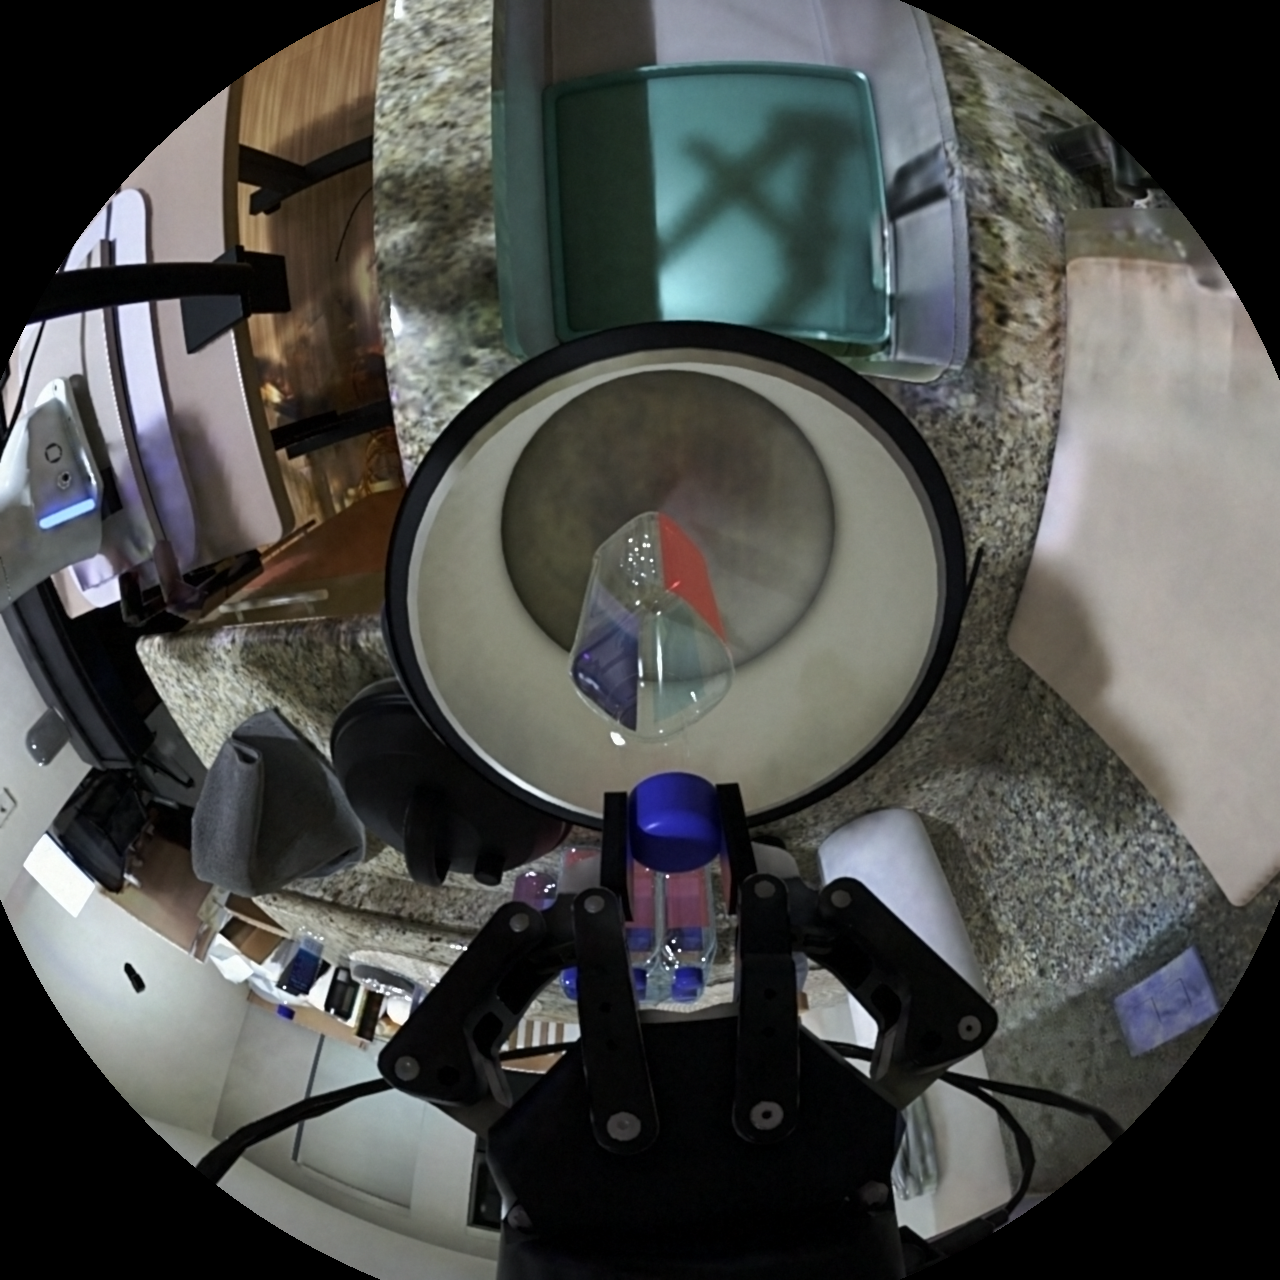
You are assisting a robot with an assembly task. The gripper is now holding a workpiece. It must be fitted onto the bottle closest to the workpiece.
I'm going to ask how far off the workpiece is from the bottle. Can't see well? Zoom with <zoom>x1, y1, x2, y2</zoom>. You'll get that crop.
<zoom>580, 730, 780, 930</zoom>
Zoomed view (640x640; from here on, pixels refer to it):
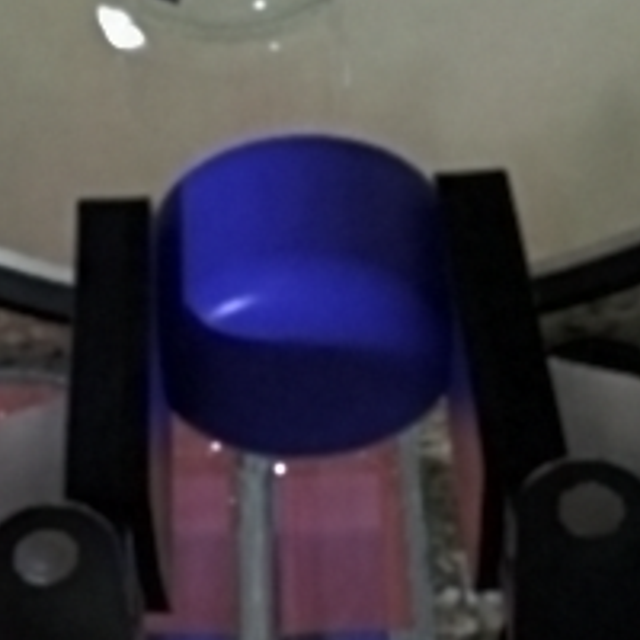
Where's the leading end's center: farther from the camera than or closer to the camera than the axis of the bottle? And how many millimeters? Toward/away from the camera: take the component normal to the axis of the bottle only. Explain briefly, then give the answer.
Leading end at (300, 239), bottle at (235, 80)
Gap along the axis ≈ 16.7 mm
Pushed straight on, it lands at (294, 122)
Its miss has a component of 45.1 px farther from the camera
Scale that way ≈ 6.05 px/mm
Offset = 45.1 / 6.05 = 7.5 mm
Final answer: farther, 7.5 mm
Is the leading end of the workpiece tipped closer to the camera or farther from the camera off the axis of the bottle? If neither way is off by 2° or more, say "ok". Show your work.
If it were straight, the workpiece would be seen about 53° from end-on
It's seen about 47° from end-on
Its rear end leans 53 - 47 = 6° closer to the camera, so its leading end points farther from the camera
Final answer: farther
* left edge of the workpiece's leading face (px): (151, 243)
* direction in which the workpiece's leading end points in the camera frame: [0.02, -0.46, 0.89]
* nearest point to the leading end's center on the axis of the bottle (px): (237, 198)
